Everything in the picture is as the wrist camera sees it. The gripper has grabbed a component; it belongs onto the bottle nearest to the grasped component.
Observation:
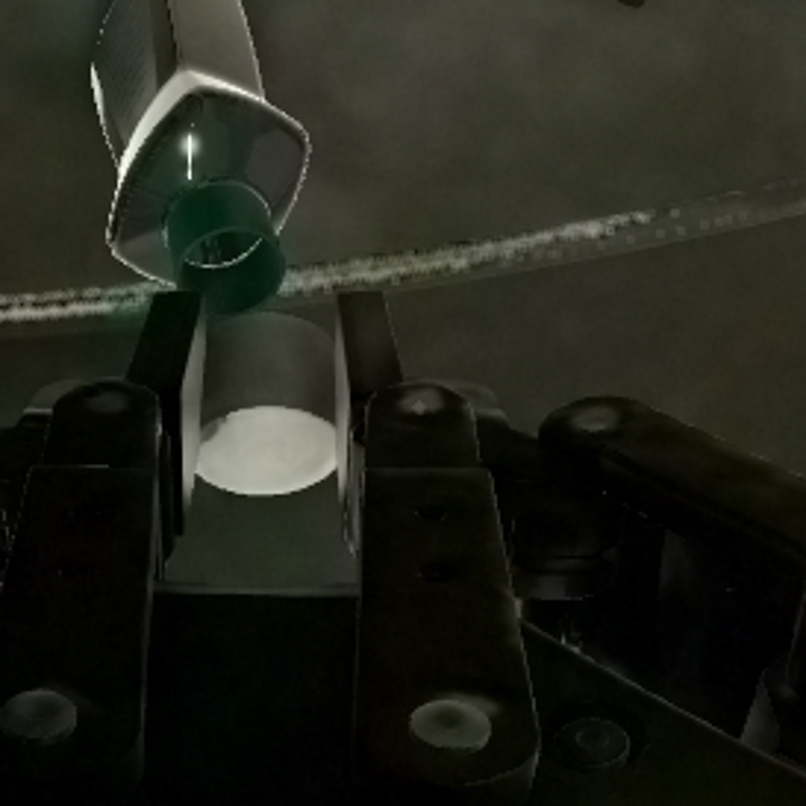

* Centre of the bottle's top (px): [230, 273]
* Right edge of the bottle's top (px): [284, 257]
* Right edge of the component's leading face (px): [337, 350]
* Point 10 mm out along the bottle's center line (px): [239, 305]
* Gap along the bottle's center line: 31.4 mm
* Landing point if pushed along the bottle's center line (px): [230, 253]
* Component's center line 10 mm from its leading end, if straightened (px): [275, 402]
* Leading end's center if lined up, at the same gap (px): [261, 382]
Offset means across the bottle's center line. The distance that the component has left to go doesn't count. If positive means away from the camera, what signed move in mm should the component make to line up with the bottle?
+4.2 mm
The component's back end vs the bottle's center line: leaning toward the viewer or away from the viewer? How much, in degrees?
Away, 9 degrees
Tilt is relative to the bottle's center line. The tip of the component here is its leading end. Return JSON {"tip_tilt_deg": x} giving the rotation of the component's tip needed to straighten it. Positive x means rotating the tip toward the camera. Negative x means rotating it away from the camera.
{"tip_tilt_deg": -9}
